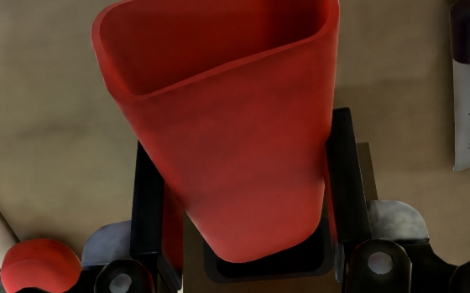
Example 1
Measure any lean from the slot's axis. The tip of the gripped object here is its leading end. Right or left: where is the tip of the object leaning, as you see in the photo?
right
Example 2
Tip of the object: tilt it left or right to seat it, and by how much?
Left by 2°
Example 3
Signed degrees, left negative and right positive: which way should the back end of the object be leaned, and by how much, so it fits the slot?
+2°
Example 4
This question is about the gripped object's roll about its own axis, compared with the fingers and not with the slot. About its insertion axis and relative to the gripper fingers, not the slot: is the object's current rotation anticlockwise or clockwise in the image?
anticlockwise
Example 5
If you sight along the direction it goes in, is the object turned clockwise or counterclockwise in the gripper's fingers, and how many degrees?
Counterclockwise, 16 degrees
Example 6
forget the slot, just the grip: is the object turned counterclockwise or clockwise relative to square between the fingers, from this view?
counterclockwise
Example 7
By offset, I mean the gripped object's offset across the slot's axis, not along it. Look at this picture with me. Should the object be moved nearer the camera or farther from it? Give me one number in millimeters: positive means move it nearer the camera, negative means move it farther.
+3.6 mm
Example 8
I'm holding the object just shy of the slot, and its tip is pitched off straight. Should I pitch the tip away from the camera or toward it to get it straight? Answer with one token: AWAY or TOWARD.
AWAY
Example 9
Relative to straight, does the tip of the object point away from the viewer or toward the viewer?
toward
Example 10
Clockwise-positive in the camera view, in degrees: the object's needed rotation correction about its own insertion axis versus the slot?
15°
